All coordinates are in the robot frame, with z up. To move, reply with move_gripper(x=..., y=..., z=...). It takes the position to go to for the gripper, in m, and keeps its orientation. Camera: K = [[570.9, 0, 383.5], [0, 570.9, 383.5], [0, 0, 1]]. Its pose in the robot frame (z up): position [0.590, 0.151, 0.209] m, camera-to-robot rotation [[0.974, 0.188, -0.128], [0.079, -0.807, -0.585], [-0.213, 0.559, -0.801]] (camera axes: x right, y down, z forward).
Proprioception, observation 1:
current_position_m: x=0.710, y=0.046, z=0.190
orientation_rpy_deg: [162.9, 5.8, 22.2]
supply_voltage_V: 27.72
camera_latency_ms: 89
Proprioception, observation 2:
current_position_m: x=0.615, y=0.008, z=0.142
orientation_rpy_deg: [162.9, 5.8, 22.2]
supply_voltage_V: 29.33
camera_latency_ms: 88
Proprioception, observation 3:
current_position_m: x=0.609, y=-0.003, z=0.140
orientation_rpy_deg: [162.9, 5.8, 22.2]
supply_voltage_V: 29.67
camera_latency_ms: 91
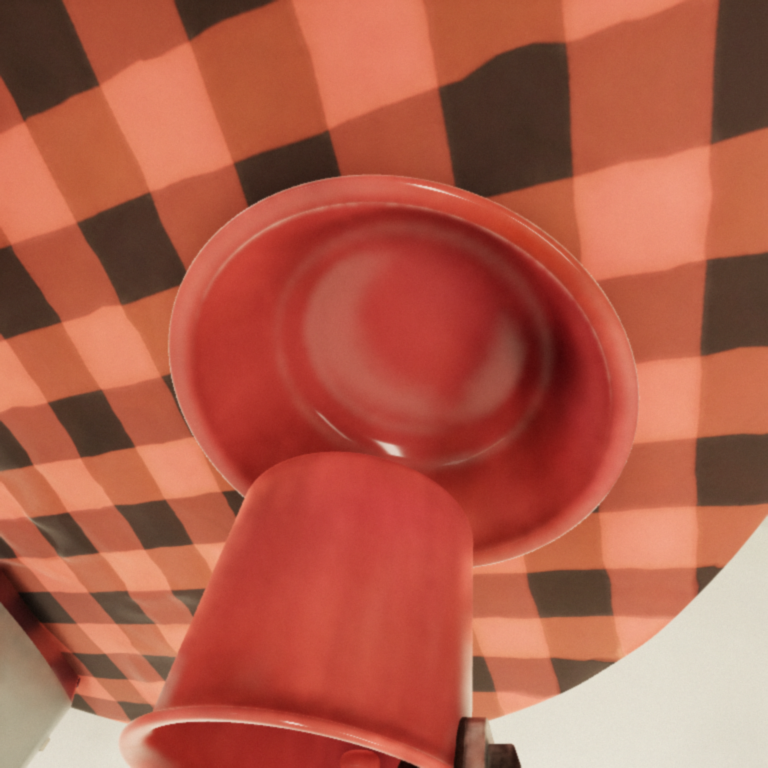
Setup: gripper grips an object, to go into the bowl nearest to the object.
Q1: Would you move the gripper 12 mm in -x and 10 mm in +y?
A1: move_gripper(x=0.597, y=0.007, z=0.140)

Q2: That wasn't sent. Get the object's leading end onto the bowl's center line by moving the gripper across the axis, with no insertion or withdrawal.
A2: move_gripper(x=0.612, y=0.030, z=0.140)

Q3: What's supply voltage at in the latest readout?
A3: 29.67 V
